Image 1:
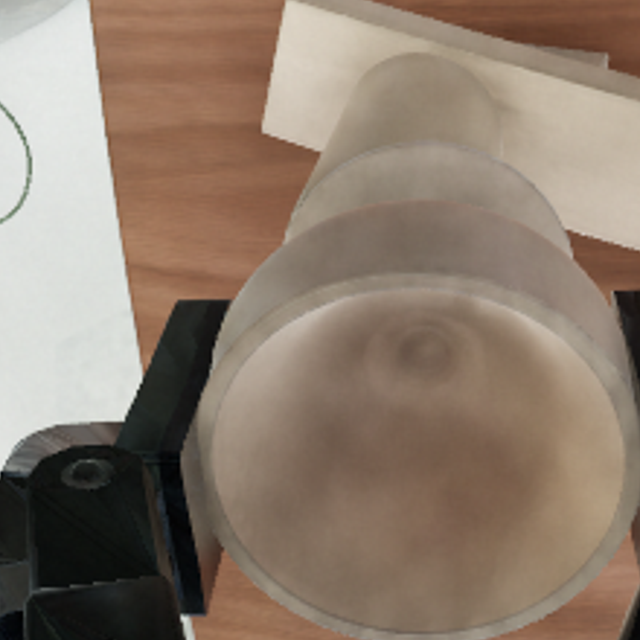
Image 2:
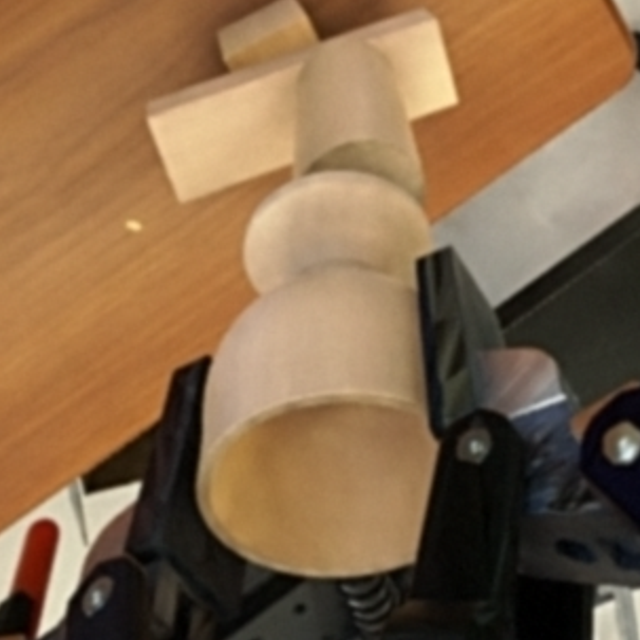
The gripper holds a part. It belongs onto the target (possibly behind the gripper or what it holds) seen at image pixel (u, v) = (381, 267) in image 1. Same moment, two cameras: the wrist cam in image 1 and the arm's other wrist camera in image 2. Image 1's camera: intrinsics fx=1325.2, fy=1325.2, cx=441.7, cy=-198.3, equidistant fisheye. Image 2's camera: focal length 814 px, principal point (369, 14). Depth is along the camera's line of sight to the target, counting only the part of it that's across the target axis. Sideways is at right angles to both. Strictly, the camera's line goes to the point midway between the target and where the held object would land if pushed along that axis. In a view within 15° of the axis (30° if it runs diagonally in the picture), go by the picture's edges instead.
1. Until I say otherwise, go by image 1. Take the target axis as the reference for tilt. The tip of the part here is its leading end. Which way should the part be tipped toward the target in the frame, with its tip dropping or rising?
rising

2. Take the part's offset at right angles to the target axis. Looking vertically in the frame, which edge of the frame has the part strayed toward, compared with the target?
The top edge

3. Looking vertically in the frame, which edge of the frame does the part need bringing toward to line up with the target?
The bottom edge

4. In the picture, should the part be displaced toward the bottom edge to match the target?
Yes

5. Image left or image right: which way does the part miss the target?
Image right

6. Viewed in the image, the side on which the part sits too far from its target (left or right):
Right

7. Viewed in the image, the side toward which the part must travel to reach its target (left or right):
Left

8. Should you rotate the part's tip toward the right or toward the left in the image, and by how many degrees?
Toward the right, 15°
